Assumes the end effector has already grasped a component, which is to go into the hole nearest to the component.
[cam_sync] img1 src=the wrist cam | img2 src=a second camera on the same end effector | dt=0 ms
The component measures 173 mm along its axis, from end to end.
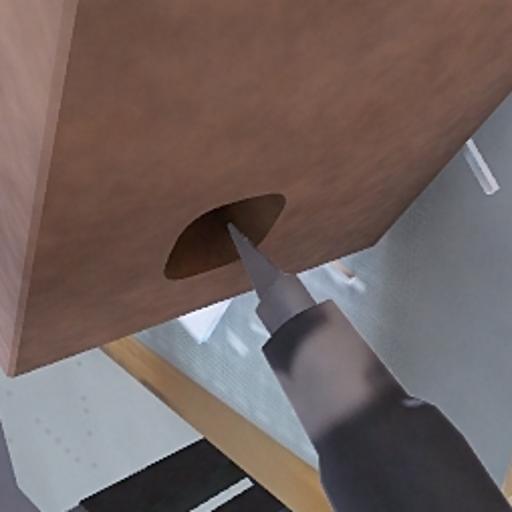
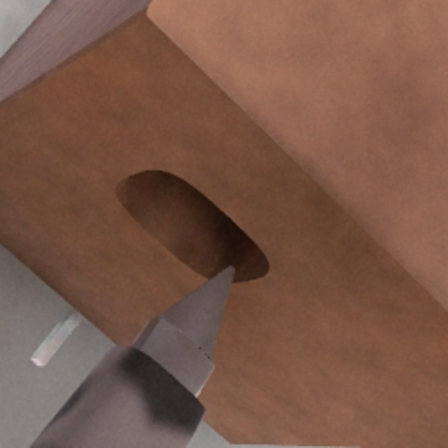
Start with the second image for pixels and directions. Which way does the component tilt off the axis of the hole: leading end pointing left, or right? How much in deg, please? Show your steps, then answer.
Leading end at (232, 267)
20 mm back along its center line: (137, 411)
If it were straight, that would be at (141, 413)
The difference has a component of 4.8 px left
At about 9.43 px/mm, that's 4.8 / 9.43 = 0.5 mm
Its rear end leans asin(0.5 / 20) = 1° that way, so its leading end points right
Answer: 1 degree right
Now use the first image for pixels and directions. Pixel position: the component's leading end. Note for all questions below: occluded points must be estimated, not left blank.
(229, 224)
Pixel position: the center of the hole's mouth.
(225, 238)
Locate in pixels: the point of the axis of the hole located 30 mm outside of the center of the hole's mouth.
(341, 415)
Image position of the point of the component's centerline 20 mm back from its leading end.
(313, 350)
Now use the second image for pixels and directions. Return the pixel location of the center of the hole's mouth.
(190, 229)
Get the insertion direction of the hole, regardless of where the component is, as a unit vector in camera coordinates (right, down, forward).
[0.49, -0.69, 0.53]
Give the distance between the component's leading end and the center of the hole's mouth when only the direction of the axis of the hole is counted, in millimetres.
1.1
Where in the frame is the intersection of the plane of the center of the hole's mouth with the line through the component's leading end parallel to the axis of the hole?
(236, 259)
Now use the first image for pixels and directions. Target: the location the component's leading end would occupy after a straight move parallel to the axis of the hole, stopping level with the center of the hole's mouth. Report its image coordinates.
(224, 217)
